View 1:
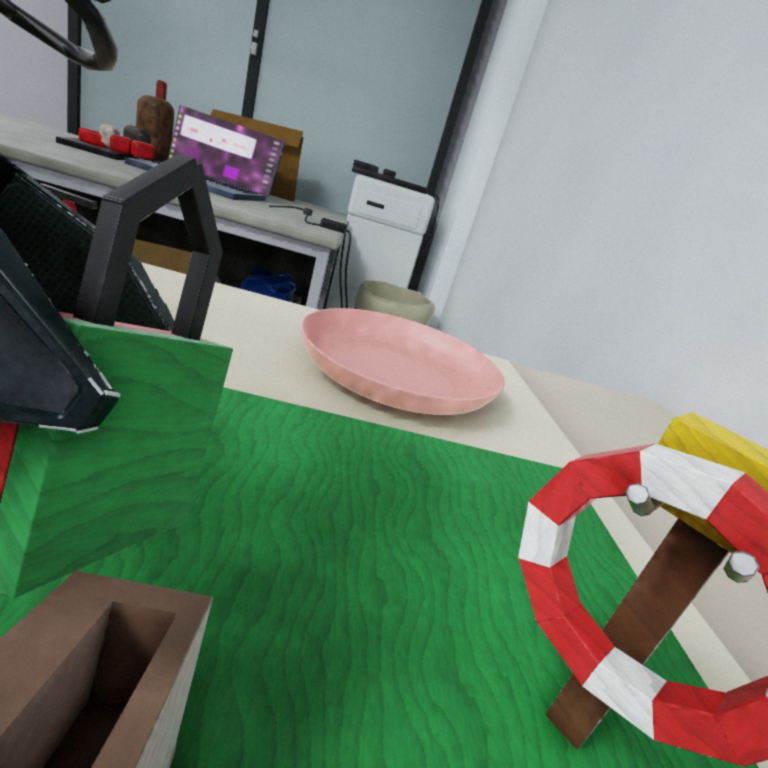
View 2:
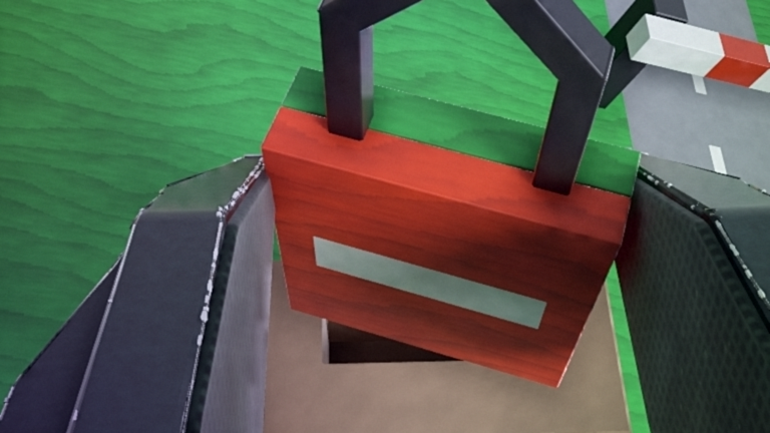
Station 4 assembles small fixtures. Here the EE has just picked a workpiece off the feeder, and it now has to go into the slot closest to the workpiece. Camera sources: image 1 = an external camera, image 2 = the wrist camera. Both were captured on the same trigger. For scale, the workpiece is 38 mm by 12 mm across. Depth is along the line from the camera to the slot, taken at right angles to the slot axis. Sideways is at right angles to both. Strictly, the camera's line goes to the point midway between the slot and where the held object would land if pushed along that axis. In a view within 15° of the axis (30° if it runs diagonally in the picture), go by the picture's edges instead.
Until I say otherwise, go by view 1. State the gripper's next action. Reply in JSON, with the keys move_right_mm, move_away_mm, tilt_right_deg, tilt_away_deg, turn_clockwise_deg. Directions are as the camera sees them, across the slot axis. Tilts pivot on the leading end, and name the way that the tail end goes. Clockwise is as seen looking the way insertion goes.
{"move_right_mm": 6.2, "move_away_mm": -5.5, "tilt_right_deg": -1, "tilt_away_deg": 0, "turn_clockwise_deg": -19}

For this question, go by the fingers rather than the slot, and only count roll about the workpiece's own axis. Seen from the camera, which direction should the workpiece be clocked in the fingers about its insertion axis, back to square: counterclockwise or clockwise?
counterclockwise

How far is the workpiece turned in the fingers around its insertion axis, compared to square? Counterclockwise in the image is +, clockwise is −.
-19°
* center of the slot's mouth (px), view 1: (101, 670)
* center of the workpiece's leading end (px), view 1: (92, 540)
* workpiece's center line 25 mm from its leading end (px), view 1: (127, 403)
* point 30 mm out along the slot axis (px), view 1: (141, 506)
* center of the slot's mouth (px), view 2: (443, 322)
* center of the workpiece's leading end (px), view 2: (432, 310)
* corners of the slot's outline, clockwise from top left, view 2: (322, 287), (559, 282), (570, 358), (321, 364)
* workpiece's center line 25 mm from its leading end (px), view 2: (443, 215)
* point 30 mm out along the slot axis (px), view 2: (457, 229)
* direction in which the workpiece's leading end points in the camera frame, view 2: [-0.01, 0.53, 0.85]
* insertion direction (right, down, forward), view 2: [-0.01, 0.52, 0.86]
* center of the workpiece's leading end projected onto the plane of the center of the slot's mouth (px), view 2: (425, 366)
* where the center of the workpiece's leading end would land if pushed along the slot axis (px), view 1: (65, 650)

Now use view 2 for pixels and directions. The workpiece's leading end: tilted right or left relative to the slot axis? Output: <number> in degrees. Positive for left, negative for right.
0

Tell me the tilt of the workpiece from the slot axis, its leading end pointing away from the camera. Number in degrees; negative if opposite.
-1
